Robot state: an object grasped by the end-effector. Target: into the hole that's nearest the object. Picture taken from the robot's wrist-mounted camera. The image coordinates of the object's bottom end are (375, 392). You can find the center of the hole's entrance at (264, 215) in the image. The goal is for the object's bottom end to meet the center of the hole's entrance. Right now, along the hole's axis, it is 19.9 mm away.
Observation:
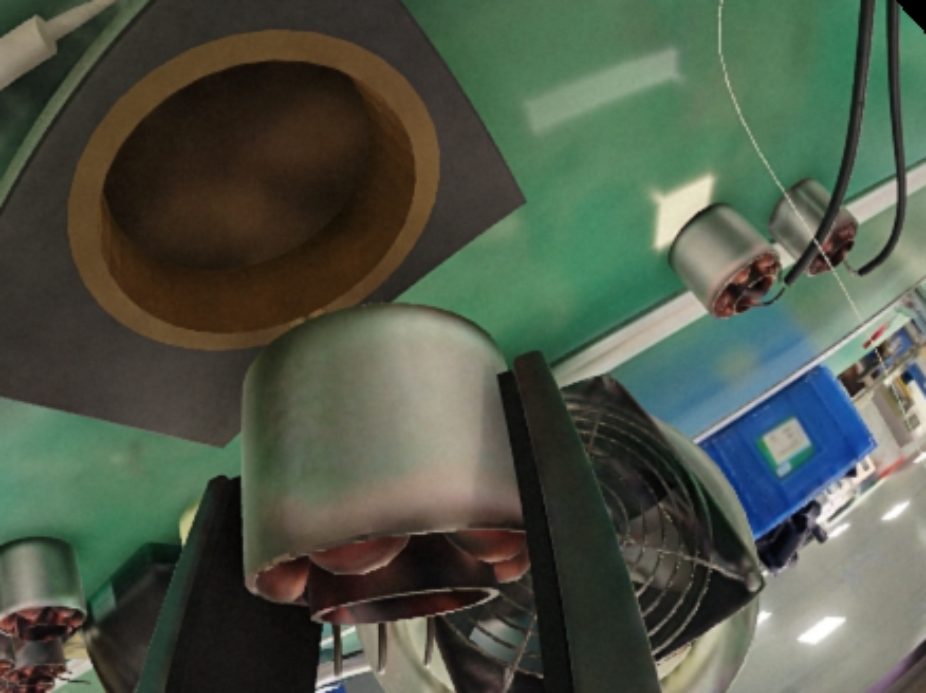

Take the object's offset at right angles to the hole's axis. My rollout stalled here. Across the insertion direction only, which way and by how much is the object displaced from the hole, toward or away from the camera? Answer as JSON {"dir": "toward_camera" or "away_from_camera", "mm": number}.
{"dir": "away_from_camera", "mm": 28.6}
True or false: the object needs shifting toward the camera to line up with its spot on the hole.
True
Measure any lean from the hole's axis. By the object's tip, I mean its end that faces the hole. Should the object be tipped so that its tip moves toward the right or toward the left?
Its tip should move toward the left.
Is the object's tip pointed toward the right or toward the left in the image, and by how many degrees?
Toward the right, 15°
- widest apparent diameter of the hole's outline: 328 px
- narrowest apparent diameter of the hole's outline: 259 px
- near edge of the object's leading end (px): (338, 306)
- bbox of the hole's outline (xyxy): [97, 61, 415, 332]
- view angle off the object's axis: 56 degrees
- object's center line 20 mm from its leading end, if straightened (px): (423, 491)
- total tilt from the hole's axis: 16 degrees
